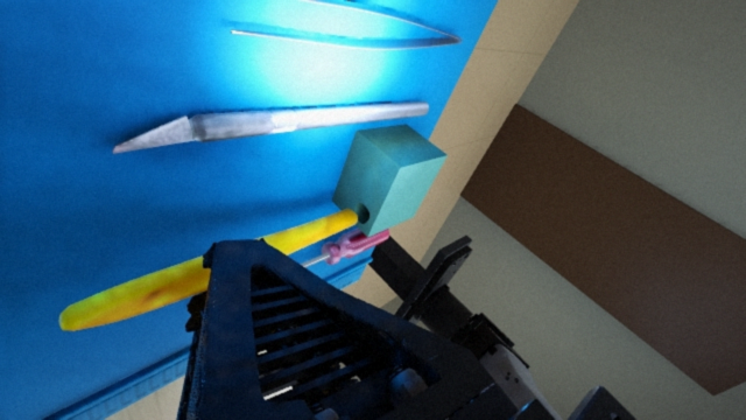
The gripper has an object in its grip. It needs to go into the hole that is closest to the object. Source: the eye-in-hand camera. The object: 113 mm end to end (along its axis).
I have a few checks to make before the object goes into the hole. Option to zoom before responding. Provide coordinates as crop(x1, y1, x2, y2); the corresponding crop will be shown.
crop(280, 160, 400, 280)
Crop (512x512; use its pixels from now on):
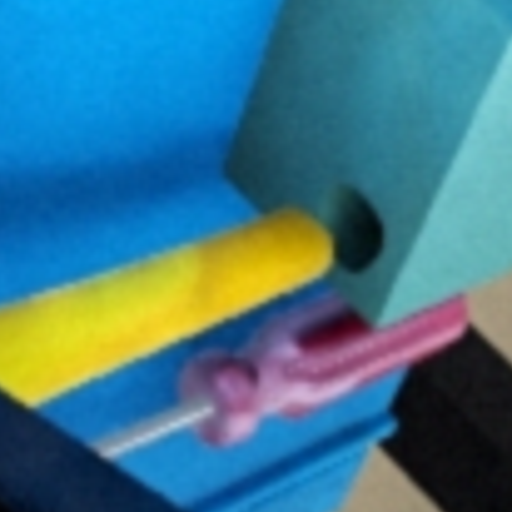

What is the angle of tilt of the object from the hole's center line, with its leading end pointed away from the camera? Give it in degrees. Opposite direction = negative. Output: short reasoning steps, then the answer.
If it were straight, the object would be seen about 49° from end-on
It's seen about 39° from end-on
Its back end leans 49 - 39 = 10° toward the camera, so its leading end points away from the camera
Answer: 10

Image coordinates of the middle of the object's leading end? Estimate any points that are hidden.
[310, 239]

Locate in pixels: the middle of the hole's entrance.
[349, 228]

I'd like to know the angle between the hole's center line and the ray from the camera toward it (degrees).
48°

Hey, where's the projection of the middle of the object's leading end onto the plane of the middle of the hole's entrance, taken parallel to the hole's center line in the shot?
[349, 225]
